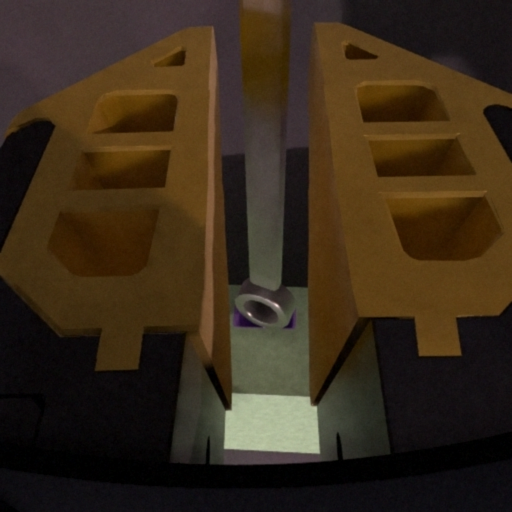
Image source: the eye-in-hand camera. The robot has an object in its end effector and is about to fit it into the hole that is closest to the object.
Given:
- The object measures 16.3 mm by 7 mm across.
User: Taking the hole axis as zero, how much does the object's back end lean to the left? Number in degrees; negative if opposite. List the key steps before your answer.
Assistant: Leading end at [265, 317]
50 mm back along its center line: [265, 202]
If it were straight, that would be at [262, 198]
The difference has a component of 2.7 px to the right
At about 4.55 px/mm, that's 2.7 / 4.55 = 0.6 mm
Its back end leans asin(0.6 / 50) = 1° that way, so its leading end points to the left
Answer: -1

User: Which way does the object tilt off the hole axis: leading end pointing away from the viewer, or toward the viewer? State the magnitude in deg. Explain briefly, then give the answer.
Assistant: Leading end at [265, 317]
50 mm back along its center line: [265, 202]
If it were straight, that would be at [262, 198]
The difference has a component of 3.3 px toward the viewer
At about 3.32 px/mm, that's 3.3 / 3.32 = 1.0 mm
Its back end leans asin(1.0 / 50) = 1° that way, so its leading end points away from the viewer
Answer: 1° away

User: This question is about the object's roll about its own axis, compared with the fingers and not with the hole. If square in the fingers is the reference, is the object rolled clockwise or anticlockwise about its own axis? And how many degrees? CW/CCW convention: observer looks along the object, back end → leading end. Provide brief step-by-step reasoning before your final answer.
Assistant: Across its leading end, its midline runs from [250, 312] to [280, 323]
Square in the fingers, that would run from [249, 318] to [281, 317]
So it's rolled about 25° clockwise
Answer: 25° clockwise

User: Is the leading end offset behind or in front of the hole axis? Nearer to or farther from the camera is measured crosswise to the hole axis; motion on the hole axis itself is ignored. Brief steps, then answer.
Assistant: Leading end at [265, 317], hole at [264, 316]
Gap along the axis ≈ 1.8 mm
Pushed straight in, it lands at [265, 321]
Its miss has a component of 5.0 px toward the viewer
Scale that way ≈ 2.92 px/mm
Offset = 5.0 / 2.92 = 1.7 mm
Answer: In front

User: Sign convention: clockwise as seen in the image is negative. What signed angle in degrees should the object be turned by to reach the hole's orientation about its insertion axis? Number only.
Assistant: 20

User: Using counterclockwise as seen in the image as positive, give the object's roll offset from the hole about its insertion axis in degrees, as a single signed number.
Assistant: -20
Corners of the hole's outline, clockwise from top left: [236, 304], [293, 306], [293, 328], [234, 326]
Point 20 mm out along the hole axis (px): [263, 276]
